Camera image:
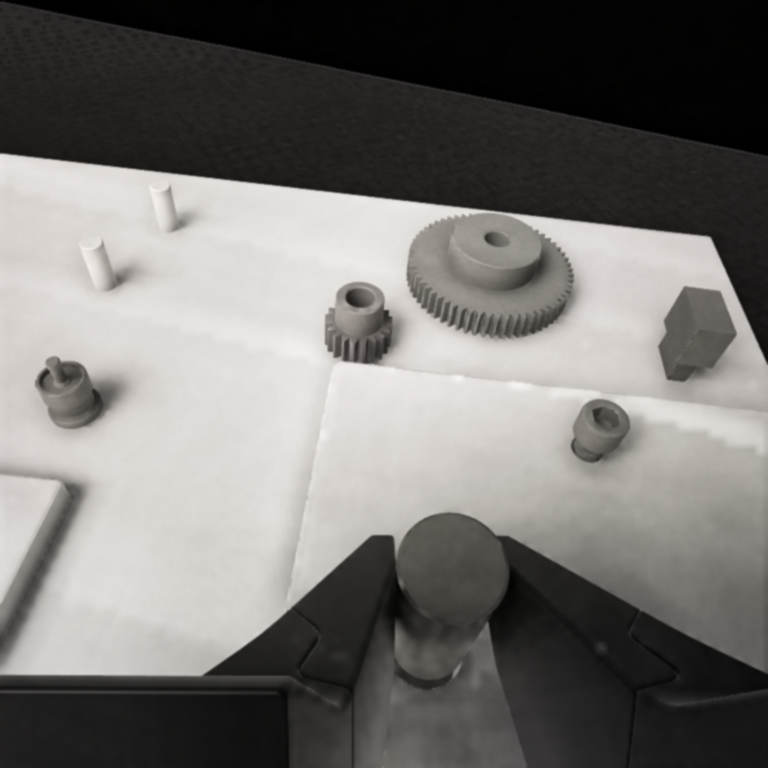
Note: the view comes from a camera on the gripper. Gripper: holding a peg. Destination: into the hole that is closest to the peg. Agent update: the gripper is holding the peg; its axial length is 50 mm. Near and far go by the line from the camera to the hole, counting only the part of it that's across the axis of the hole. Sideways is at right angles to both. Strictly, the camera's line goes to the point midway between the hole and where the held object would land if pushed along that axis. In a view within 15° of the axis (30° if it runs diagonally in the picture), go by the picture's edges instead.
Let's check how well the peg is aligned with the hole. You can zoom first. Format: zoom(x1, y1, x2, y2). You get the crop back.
zoom(220, 450, 530, 760)
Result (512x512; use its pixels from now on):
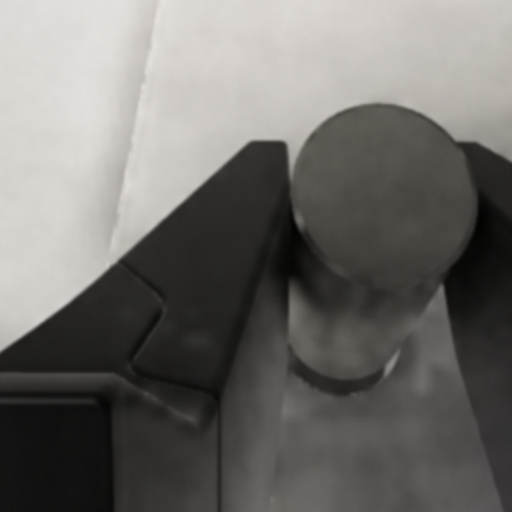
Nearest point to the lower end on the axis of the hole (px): x=345, y=310
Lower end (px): x=343, y=310
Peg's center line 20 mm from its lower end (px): x=356, y=272
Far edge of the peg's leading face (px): x=367, y=251
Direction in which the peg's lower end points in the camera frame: [-0.01, 0.56, 0.83]
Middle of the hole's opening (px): x=339, y=324
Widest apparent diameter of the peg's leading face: 136 px
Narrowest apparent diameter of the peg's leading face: 125 px
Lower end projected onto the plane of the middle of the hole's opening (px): x=337, y=325
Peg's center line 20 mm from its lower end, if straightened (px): x=367, y=253
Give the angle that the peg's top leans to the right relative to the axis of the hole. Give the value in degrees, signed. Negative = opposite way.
-0.8
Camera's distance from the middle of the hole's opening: 14.3 cm
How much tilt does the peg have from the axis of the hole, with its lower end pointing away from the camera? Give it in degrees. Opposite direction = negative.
7.1
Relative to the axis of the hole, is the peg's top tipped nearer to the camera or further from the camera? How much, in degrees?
7.1° nearer
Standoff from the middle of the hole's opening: 6 mm
